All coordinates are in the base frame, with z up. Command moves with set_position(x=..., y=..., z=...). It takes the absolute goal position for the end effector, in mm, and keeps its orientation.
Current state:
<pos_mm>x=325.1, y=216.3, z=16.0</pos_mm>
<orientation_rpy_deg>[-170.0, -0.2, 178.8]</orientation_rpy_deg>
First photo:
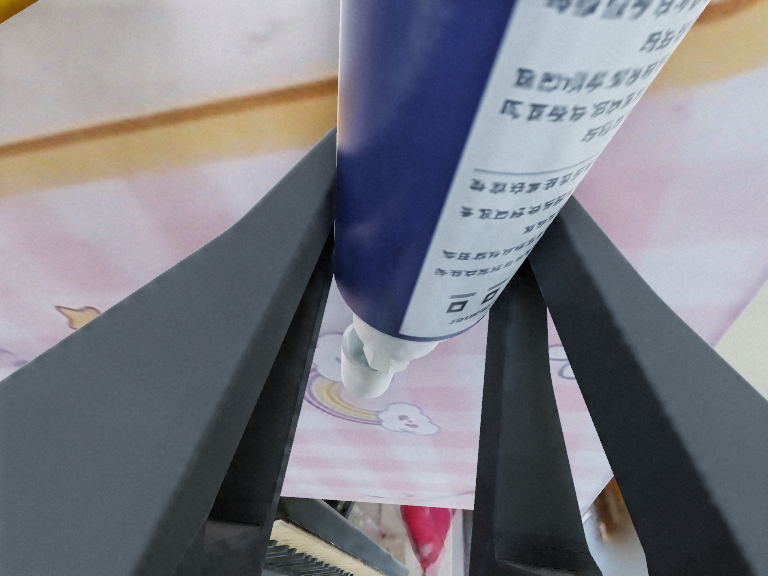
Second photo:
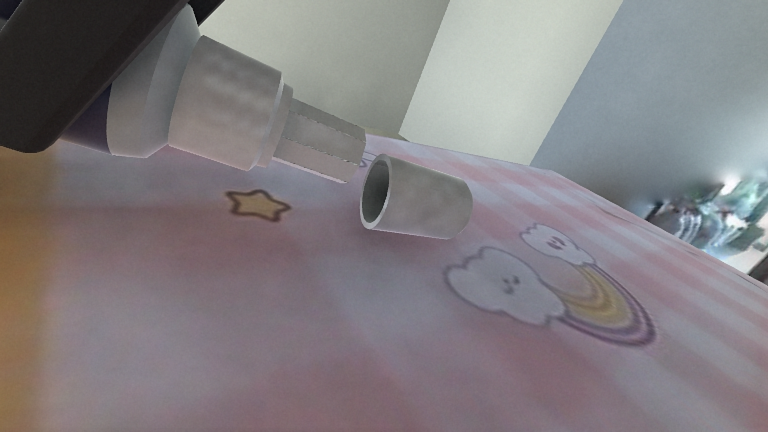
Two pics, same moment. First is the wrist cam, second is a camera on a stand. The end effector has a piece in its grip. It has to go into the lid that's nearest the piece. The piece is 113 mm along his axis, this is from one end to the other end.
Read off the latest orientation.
[-170.0, -0.2, 178.8]

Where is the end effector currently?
x=325.1, y=216.3, z=16.0
